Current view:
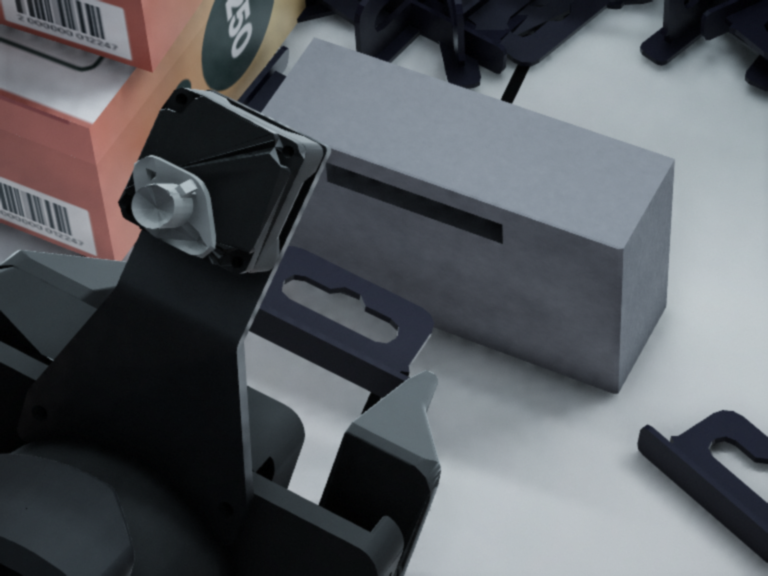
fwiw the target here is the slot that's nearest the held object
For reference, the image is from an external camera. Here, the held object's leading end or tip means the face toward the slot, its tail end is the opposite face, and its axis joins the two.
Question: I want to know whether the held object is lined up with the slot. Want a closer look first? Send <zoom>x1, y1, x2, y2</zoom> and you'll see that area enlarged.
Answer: <zoom>210, 70, 540, 400</zoom>
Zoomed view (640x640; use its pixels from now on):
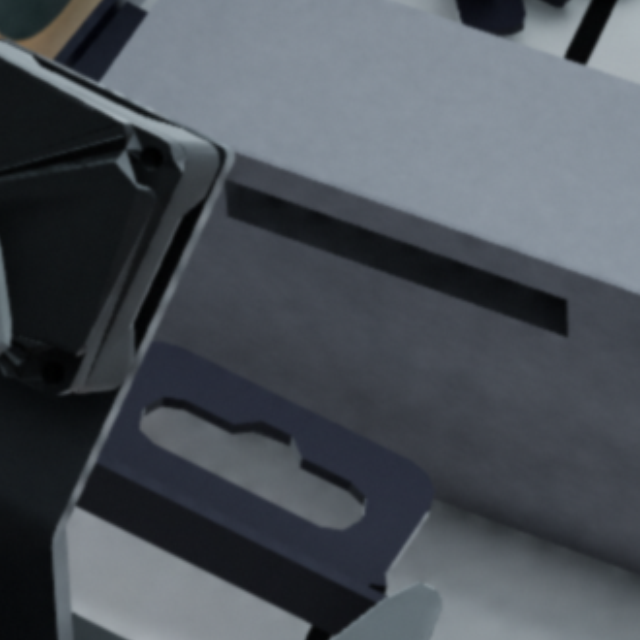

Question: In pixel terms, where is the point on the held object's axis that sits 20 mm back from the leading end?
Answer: (215, 517)

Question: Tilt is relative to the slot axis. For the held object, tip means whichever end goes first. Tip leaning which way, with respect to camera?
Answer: Away from the camera.

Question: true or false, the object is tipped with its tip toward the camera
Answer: false

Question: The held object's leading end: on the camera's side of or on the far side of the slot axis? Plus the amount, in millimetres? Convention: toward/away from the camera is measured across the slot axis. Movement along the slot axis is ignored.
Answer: camera's side, 3.0 mm

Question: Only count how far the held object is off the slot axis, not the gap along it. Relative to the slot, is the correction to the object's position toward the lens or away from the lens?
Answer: Away from the lens

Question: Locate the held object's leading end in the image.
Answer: (294, 408)

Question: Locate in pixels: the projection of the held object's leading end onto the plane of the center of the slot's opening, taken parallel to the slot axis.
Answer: (399, 243)

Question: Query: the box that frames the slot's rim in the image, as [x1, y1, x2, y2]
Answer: [224, 178, 567, 337]

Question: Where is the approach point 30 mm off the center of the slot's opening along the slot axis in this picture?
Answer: (282, 433)

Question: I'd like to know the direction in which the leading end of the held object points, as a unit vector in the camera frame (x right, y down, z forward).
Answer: [0.45, -0.63, 0.63]

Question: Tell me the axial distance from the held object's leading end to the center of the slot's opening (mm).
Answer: 28.1 mm

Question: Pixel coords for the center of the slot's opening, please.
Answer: (394, 257)

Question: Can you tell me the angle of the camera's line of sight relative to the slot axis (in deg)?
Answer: 55°

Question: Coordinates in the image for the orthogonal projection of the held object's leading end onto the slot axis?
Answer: (289, 421)

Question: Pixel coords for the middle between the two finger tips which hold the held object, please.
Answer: (205, 526)

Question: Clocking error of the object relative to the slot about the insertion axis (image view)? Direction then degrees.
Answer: CW 10 deg

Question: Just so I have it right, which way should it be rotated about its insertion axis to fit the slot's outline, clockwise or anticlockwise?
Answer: Anticlockwise

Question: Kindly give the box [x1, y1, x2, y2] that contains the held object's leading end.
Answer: [153, 334, 436, 482]
